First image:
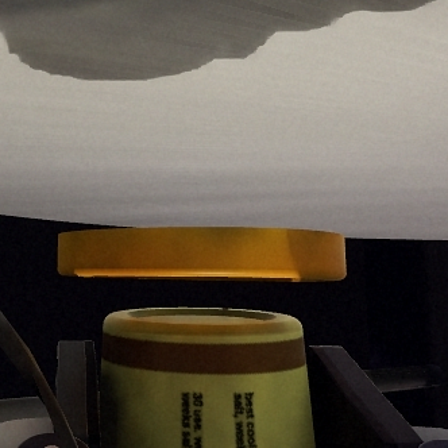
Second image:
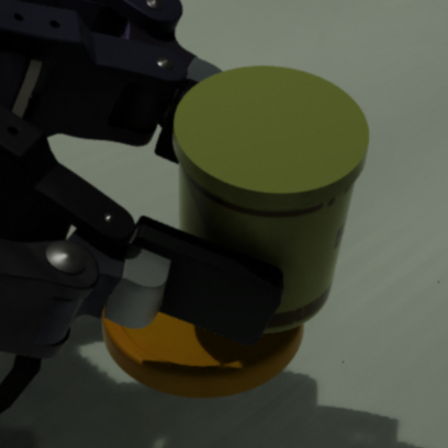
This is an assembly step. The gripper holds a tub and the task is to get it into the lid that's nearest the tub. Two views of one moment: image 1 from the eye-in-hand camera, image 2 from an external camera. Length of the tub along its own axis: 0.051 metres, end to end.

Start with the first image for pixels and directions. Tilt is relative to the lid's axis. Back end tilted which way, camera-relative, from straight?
Away from the camera.

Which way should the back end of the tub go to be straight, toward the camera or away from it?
Toward the camera, by 4°.

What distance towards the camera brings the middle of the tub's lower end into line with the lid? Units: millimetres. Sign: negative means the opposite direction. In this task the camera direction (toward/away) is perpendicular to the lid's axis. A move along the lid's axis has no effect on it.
12.9

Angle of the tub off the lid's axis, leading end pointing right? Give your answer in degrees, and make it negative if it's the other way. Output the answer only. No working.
-1

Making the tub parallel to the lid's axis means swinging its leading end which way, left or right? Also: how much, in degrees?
1° right
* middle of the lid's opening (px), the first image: [197, 277]
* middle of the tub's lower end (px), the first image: [200, 314]
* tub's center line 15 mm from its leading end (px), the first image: [202, 394]
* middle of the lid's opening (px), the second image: [203, 304]
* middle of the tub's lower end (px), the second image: [255, 283]
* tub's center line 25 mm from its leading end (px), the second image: [262, 208]
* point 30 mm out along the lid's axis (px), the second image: [201, 216]
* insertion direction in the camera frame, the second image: [-0.03, 0.72, 0.69]
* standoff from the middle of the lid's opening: 6.9 mm
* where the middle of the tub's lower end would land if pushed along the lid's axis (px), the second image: [255, 303]
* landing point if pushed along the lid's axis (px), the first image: [199, 278]

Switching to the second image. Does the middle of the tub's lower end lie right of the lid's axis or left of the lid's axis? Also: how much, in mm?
12.9 mm right
